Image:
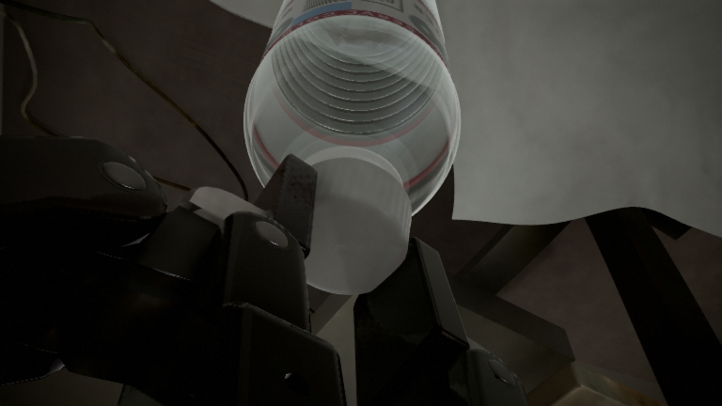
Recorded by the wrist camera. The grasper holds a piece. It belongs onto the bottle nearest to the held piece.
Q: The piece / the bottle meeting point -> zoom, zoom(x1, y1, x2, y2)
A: zoom(210, 30, 500, 320)
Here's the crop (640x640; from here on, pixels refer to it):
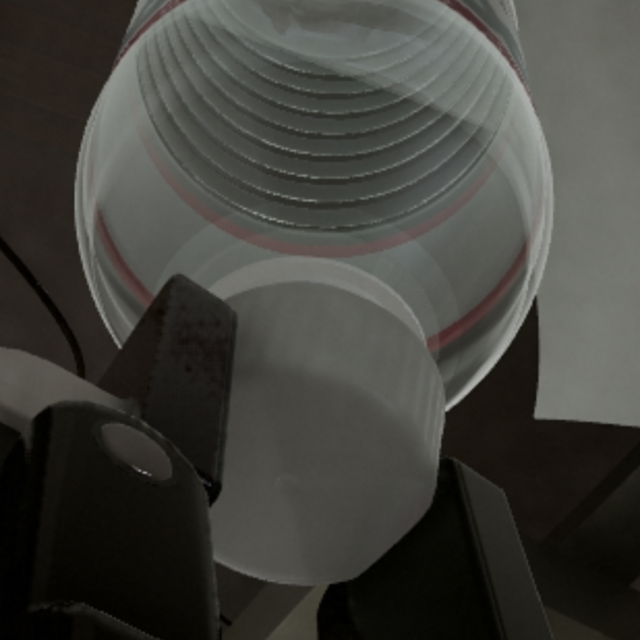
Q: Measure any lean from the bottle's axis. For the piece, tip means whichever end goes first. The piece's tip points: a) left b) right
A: b
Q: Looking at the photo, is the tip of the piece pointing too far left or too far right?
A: It's pointing too far right.
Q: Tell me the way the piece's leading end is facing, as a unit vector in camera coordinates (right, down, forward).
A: [0.12, -0.58, 0.80]
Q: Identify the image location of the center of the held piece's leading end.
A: [307, 401]
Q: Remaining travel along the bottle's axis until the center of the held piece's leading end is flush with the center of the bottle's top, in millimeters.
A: 16.6 mm
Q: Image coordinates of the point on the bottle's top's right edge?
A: [428, 380]
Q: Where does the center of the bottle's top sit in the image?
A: [302, 370]
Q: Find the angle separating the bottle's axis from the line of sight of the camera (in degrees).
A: 36°
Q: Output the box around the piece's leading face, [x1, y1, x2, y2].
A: [172, 282, 445, 506]
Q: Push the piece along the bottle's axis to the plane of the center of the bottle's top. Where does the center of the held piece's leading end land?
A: [313, 309]
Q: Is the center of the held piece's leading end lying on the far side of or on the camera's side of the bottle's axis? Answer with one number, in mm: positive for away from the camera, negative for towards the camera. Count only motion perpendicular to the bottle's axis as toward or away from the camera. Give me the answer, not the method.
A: -8.4
